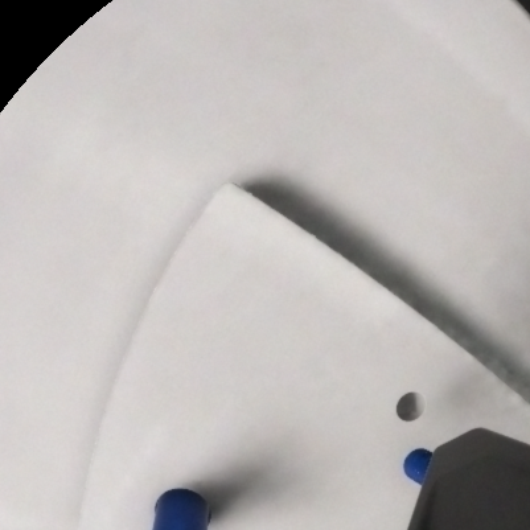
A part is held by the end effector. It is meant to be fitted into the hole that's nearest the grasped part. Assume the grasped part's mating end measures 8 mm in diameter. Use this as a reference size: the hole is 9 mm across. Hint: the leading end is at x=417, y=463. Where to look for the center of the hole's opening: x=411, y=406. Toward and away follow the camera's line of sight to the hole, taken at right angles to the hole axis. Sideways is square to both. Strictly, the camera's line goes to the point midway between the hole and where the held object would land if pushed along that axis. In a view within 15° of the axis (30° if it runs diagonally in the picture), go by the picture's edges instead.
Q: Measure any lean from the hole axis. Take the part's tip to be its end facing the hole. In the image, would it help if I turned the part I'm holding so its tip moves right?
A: Yes
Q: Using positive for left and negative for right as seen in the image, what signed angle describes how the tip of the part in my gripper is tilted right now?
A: 13°
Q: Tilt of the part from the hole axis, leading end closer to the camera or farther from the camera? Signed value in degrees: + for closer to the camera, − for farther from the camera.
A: -7
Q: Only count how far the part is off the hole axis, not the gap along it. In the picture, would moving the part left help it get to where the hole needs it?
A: No
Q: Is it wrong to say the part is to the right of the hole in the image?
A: Yes
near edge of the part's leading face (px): x=407, y=453
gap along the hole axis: 20.5 mm
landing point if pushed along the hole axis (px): x=389, y=427
